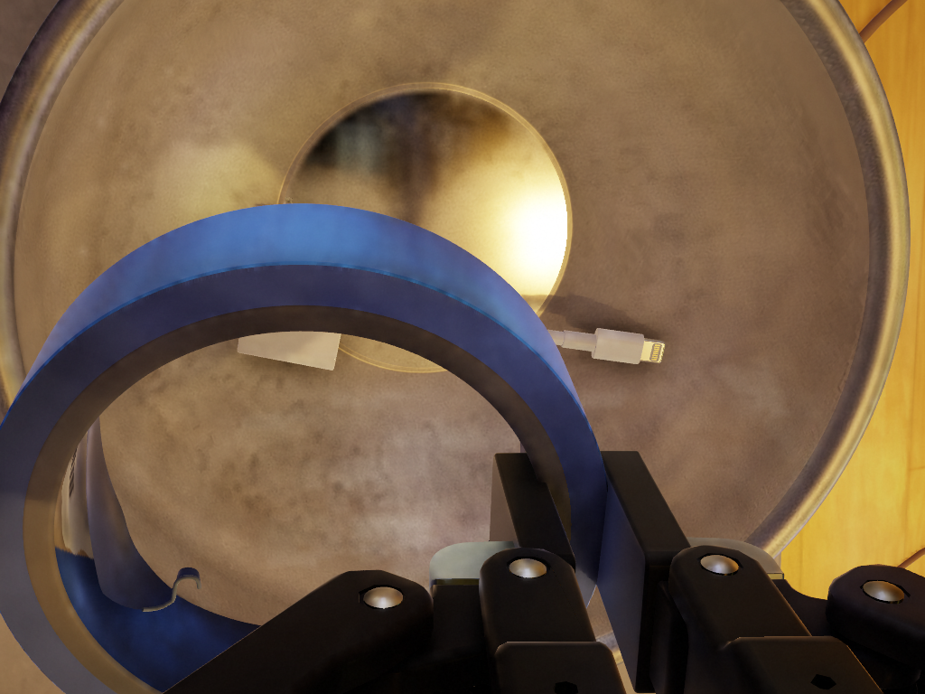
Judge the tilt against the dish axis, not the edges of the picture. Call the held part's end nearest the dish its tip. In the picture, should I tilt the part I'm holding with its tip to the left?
Yes
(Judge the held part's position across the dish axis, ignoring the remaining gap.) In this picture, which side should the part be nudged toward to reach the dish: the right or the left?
It should be nudged toward the right.
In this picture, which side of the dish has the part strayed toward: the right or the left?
It has strayed toward the left.
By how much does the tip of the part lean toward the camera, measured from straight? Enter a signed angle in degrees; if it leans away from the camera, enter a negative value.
5.3°
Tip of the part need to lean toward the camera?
No
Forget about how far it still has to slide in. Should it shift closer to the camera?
Yes
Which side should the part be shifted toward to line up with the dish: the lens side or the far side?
the lens side
